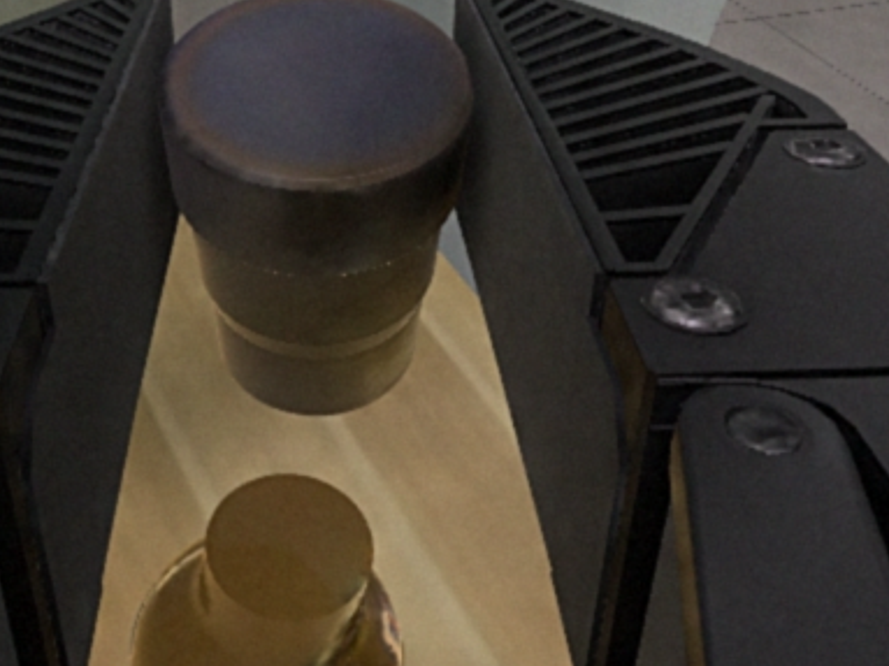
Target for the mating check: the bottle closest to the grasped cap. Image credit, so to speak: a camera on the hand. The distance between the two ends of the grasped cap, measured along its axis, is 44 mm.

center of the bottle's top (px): (290, 542)
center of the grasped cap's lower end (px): (317, 333)
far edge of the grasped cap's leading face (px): (330, 258)
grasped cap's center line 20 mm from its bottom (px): (315, 234)
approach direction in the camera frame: [-0.15, 0.78, 0.61]
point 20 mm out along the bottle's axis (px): (307, 456)
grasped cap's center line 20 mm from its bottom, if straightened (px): (339, 218)
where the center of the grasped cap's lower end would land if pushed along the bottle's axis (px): (288, 484)

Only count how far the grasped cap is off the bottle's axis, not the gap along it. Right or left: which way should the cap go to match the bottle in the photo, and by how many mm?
Right, 1.9 mm

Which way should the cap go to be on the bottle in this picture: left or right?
right

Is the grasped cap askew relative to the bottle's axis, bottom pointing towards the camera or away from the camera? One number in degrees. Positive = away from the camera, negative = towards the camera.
9.9

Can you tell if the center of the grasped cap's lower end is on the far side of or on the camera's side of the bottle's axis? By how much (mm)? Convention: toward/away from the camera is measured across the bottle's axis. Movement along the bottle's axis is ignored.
10.1 mm to the far side

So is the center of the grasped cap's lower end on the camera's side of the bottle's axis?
no

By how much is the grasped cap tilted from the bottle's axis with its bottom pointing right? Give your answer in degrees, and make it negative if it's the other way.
7.0

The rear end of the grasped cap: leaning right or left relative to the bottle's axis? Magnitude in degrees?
7.0° left
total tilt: 12.1°
